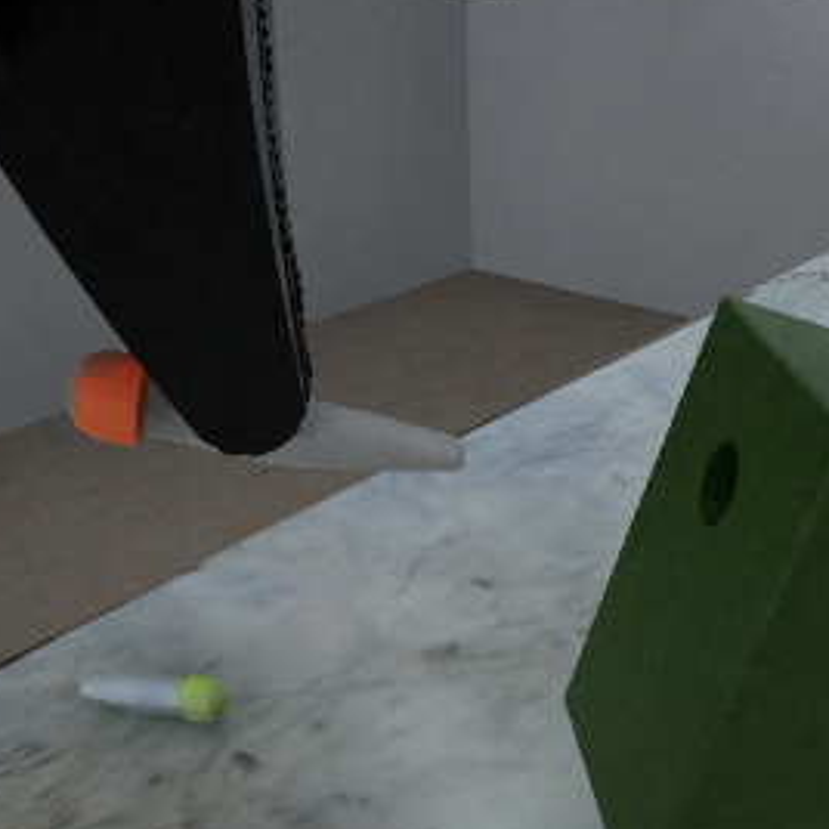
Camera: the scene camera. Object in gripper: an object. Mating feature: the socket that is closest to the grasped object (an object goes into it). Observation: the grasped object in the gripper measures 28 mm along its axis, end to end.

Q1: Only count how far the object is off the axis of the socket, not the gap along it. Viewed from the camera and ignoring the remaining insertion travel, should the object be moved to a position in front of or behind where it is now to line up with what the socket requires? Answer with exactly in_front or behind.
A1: behind
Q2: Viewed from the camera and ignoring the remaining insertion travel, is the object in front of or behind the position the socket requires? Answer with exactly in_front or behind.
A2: in_front
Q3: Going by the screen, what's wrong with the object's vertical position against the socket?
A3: It's low
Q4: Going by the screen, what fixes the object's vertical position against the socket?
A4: Bring it higher
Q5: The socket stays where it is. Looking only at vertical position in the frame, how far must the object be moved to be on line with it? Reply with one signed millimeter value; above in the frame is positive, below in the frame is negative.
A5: +2.4 mm
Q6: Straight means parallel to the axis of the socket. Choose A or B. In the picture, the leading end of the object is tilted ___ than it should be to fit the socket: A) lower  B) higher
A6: B
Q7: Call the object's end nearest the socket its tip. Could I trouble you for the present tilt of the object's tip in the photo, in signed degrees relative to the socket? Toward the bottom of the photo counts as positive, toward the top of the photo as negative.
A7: -6°
